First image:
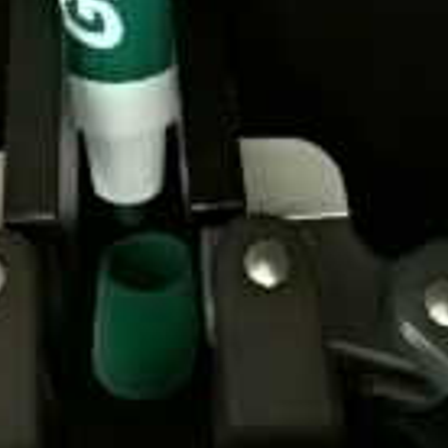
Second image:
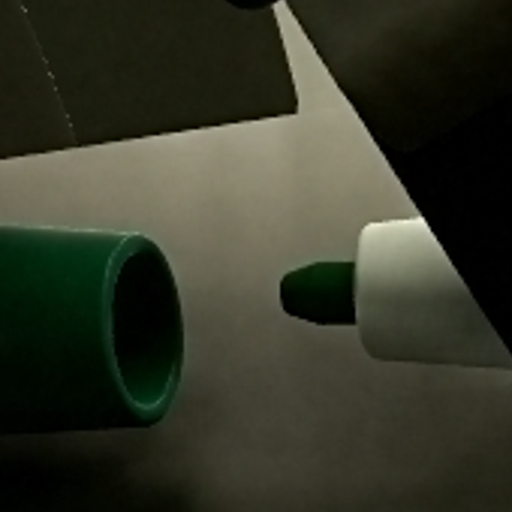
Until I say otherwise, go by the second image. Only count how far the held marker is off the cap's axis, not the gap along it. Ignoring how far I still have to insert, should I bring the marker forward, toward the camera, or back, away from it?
I should bring it forward.

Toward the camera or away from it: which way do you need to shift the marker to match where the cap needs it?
Toward

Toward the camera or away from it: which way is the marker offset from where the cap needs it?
Away

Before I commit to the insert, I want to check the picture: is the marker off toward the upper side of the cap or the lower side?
It's off toward the upper side in the picture.
